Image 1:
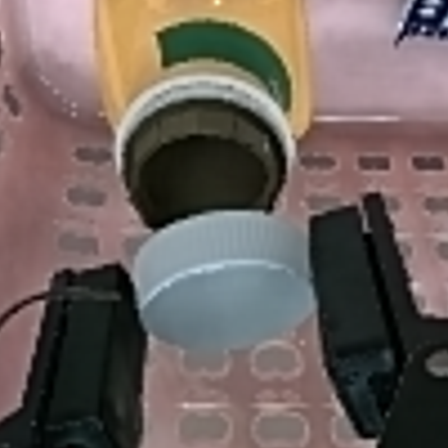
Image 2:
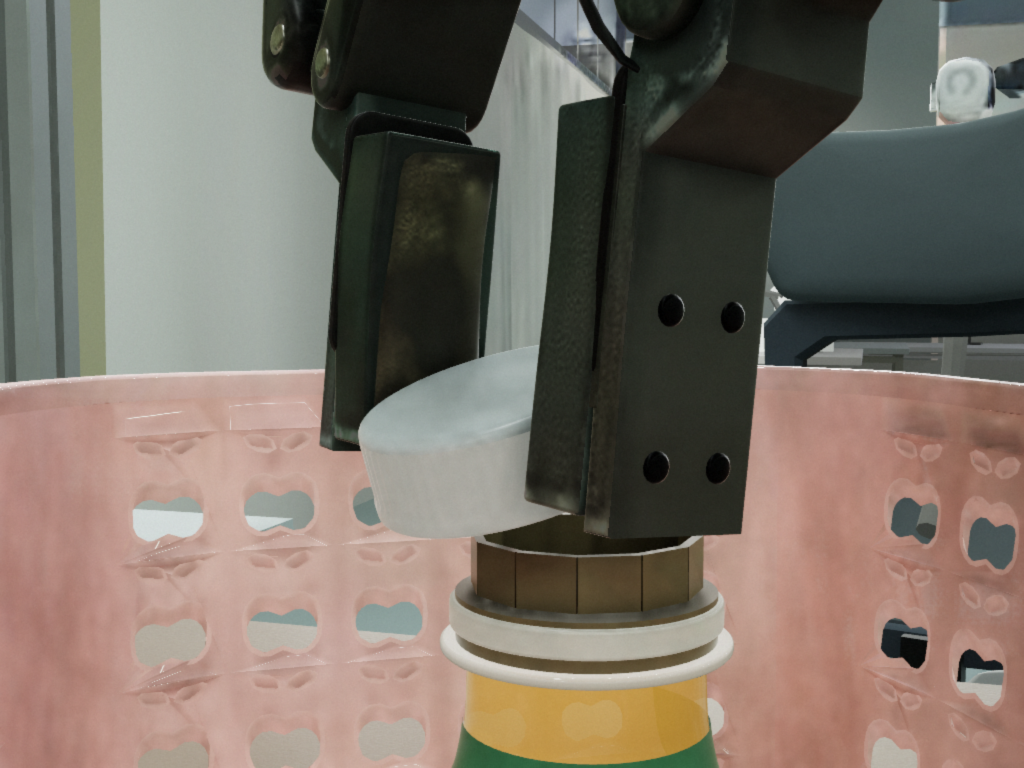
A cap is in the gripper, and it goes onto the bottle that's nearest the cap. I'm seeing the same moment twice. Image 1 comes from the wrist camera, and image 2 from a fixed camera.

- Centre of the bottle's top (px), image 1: [203, 191]
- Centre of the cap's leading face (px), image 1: [222, 260]
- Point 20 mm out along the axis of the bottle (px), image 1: [203, 250]
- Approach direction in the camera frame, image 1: [-0.01, -0.55, 0.83]
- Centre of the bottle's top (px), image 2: [585, 532]
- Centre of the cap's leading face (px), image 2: [515, 474]
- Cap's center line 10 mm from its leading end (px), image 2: [496, 407]
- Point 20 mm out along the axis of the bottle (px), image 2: [586, 393]
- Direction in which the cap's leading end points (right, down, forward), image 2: [0.26, 0.93, 0.26]
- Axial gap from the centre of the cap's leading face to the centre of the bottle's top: 9.4 mm
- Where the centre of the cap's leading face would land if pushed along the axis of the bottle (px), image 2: [515, 542]
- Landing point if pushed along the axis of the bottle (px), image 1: [221, 232]
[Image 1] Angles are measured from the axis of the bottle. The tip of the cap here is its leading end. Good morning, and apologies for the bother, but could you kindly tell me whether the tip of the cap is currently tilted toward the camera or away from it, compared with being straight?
Toward
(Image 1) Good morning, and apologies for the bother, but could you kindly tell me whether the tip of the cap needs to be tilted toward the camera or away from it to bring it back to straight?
Away
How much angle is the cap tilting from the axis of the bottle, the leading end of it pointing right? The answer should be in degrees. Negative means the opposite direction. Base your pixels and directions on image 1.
-6
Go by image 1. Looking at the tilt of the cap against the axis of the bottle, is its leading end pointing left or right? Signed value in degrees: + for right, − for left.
-6
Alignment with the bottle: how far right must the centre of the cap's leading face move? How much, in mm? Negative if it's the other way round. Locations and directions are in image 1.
-3.9
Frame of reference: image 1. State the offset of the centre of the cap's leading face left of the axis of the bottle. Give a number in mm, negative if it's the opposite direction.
-3.9
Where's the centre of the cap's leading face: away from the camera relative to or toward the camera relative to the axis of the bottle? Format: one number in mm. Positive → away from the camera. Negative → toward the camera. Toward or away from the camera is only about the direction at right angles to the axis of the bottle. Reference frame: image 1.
11.8
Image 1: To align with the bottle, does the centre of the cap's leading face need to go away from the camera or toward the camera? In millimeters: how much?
11.8 mm toward
